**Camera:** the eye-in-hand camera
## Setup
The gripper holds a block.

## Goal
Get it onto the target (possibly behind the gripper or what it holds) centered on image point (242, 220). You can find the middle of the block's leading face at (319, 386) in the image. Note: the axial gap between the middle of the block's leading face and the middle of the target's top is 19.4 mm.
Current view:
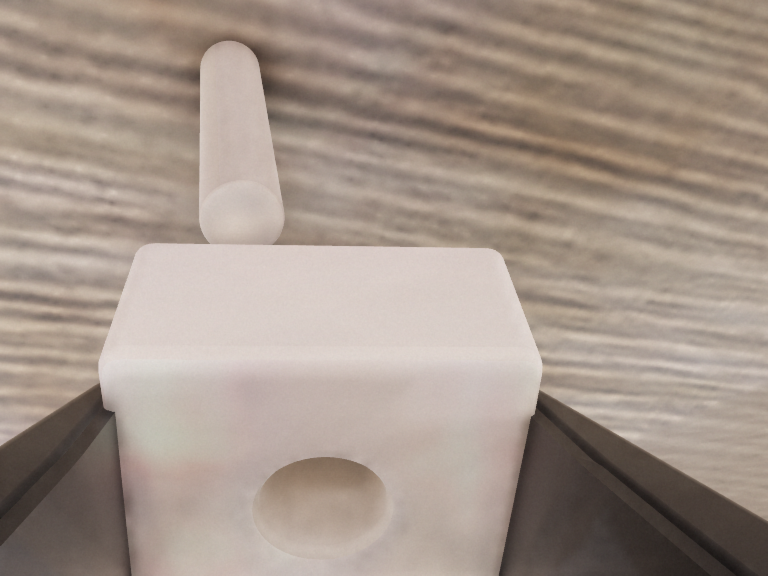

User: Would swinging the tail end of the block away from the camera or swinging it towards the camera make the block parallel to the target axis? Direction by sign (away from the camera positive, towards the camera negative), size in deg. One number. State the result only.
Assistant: +1
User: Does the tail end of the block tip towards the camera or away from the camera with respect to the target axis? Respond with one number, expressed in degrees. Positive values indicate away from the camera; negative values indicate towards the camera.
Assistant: -1
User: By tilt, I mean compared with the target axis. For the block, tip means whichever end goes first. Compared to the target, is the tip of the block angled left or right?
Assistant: Right.
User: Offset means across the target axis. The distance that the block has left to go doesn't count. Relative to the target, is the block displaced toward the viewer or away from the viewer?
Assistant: Away from the viewer
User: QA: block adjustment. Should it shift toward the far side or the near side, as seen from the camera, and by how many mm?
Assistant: Near side, 7.3 mm
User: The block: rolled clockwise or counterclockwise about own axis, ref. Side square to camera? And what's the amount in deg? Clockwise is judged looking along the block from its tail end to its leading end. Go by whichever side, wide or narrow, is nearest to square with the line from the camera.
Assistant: Clockwise, 2°
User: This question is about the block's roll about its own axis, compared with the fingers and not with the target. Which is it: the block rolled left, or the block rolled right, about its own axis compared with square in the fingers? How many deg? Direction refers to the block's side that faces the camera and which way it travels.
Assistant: Left, 1°
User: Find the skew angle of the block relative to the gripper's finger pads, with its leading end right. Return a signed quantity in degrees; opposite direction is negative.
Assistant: 0
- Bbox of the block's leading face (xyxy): [133, 241, 506, 505]
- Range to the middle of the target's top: 9.2 cm
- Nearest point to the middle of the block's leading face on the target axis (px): (250, 326)
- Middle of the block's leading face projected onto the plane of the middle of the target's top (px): (300, 275)
